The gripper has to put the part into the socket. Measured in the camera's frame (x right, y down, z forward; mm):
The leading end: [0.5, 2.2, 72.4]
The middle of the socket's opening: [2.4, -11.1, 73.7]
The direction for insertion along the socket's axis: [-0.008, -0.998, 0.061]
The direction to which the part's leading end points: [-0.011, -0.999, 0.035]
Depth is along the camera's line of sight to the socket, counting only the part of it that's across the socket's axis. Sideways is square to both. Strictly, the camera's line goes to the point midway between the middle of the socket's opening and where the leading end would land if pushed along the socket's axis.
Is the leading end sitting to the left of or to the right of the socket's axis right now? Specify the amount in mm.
left, 2.0 mm
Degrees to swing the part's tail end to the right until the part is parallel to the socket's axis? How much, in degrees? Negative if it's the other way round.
0
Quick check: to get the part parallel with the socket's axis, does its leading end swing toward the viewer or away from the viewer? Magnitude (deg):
away, 1 degree
